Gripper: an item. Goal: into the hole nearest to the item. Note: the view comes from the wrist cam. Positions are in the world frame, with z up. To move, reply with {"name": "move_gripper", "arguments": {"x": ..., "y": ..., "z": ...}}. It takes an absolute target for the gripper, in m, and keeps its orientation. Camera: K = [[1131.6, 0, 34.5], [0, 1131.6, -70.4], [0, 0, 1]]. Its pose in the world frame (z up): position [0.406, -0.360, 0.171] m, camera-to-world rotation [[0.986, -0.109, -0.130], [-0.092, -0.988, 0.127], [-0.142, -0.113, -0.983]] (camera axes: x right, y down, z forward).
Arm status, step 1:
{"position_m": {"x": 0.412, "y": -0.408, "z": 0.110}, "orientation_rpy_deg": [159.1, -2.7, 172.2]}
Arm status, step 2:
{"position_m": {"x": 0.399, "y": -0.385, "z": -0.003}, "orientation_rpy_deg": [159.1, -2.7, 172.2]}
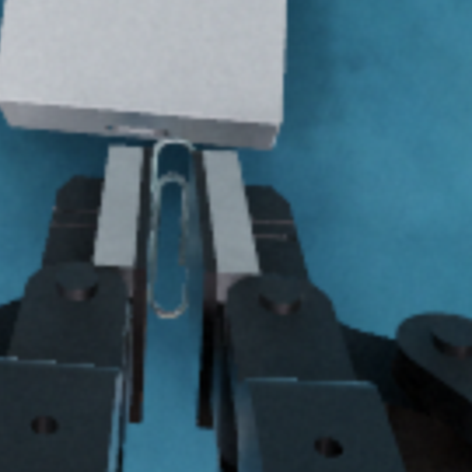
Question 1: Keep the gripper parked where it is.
{"name": "move_gripper", "arguments": {"x": 0.399, "y": -0.385, "z": -0.003}}
